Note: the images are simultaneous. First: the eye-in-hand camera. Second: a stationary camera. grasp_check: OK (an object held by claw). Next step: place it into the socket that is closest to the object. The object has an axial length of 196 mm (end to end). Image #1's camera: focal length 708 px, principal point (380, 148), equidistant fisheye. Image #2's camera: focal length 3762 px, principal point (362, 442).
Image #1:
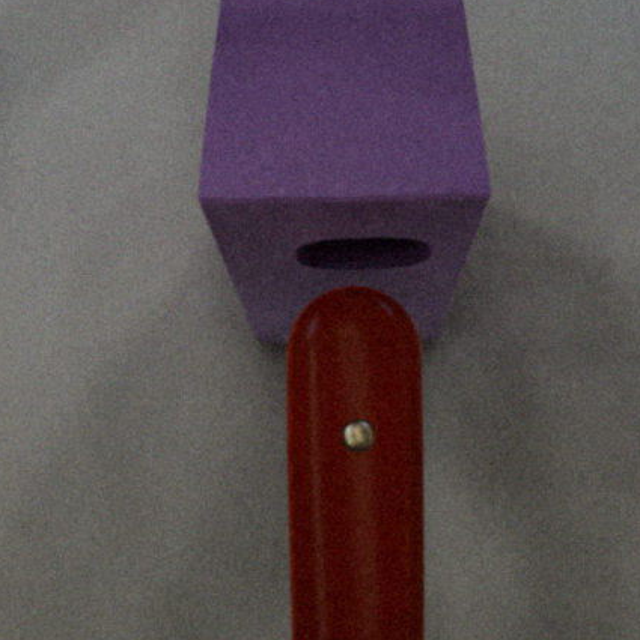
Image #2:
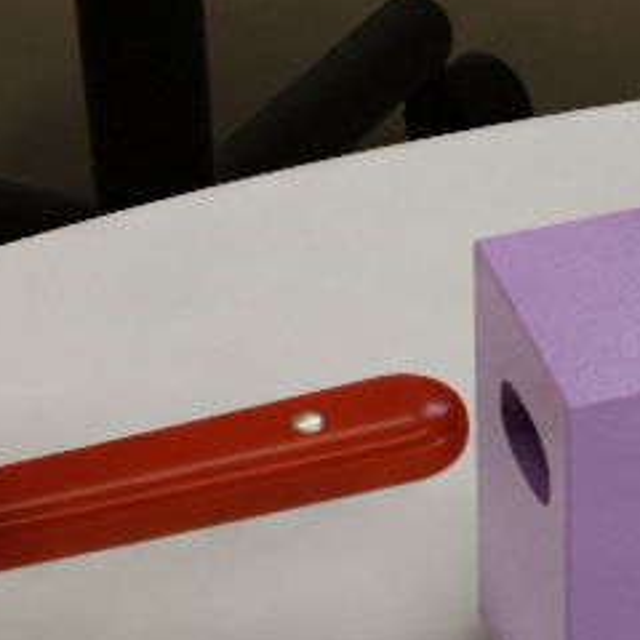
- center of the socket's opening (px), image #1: (363, 254)
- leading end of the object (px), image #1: (353, 288)
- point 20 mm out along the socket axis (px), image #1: (368, 391)
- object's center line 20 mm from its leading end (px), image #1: (356, 438)
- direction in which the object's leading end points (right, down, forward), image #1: [-0.03, -0.88, 0.47]
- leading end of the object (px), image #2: (466, 412)
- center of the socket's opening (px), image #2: (524, 442)
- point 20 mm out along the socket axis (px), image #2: (370, 474)
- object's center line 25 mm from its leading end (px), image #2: (271, 461)
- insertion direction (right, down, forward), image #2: [0.96, -0.20, 0.21]
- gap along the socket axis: 7 mm
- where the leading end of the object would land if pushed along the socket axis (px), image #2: (520, 400)
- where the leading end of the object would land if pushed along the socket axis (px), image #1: (351, 239)

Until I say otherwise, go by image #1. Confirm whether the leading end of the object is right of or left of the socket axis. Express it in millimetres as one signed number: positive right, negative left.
-2

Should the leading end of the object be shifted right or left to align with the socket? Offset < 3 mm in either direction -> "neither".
neither

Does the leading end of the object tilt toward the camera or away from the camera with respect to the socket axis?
toward

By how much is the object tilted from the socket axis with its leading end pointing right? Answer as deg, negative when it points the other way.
+1

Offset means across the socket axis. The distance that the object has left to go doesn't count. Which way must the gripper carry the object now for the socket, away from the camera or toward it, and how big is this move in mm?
Away from the camera, 5 mm.

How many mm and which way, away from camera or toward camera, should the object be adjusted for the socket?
5 mm away from the camera.

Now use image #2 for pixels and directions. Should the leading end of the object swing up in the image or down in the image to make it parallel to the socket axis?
down

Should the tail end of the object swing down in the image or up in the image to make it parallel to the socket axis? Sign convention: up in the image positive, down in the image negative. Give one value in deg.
+3
